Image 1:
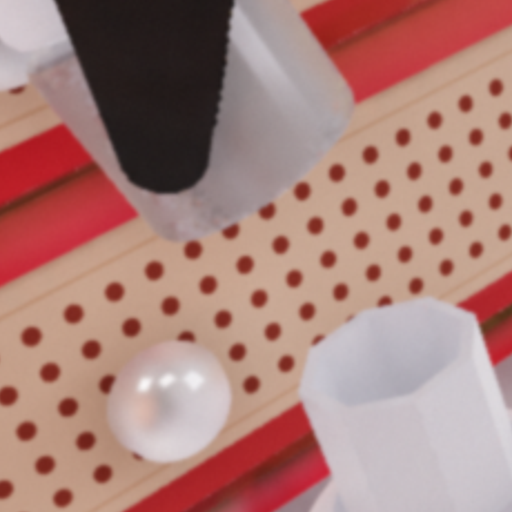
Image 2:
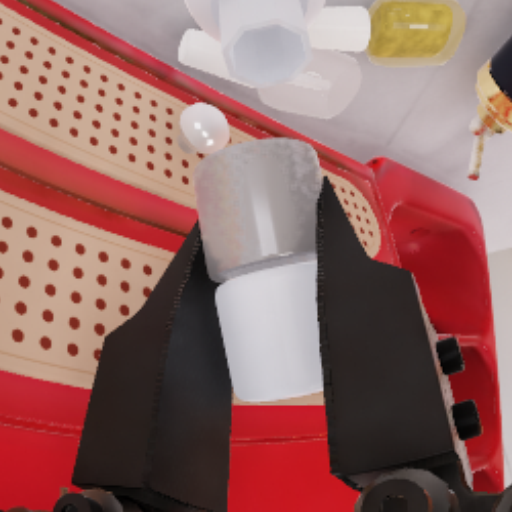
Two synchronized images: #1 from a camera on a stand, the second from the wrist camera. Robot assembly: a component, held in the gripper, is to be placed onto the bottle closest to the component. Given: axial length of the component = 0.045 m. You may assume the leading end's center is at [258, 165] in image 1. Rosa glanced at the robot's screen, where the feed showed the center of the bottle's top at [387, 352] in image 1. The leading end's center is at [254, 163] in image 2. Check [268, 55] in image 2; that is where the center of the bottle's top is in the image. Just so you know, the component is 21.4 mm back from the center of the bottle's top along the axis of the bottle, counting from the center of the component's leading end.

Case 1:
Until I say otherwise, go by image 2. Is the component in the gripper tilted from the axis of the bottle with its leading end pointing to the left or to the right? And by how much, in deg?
Left, 4°
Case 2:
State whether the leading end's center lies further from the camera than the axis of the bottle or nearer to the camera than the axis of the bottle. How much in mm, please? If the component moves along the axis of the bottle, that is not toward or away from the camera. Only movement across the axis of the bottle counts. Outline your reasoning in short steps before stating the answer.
Image 2: leading end at [254, 163], bottle at [268, 55]
Image 1: leading end at [258, 165], bottle at [387, 352]
Let g be the gap along the axis, d the offset away from image 2's camera, and s the offset to the right in image 2
s ≈ -6.0 mm
In image 2 it looks 20.8 mm out along the axis: 0.67 g + 0.74 d + 0.03 s = 20.8
In image 1 it looks -5.8 mm across the axis (right is positive): -0.92 d - 0.4 s = -5.8
Solving: g = 21.5 mm, d = 8.9 mm
=> Further, 8.9 mm
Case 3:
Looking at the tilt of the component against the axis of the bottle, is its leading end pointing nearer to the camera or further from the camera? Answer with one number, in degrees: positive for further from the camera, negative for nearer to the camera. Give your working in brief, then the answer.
If it were straight, the component would be seen about 54° from end-on
It's seen about 69° from end-on
Its rear end leans 69 - 54 = 15° further from the camera, so its leading end points nearer to the camera
=> -15
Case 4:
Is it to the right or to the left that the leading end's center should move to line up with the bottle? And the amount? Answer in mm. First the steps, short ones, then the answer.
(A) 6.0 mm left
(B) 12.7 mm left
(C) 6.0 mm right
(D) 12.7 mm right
Leading end at [254, 163], bottle at [268, 55]
Gap along the axis ≈ 21.4 mm
Pushed straight on, it lands at [245, 87]
Its miss has a component of 27.0 px to the left
Scale that way ≈ 4.5 px/mm
Offset = 27.0 / 4.5 = 6.0 mm
=> C
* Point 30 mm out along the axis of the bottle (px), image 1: [294, 101]
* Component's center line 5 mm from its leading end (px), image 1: [230, 128]
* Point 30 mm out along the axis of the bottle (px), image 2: [287, 168]
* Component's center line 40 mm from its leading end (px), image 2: [298, 363]
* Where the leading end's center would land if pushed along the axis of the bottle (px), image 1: [323, 330]
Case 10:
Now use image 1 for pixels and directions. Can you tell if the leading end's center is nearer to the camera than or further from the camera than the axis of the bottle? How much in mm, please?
Further, 9.2 mm
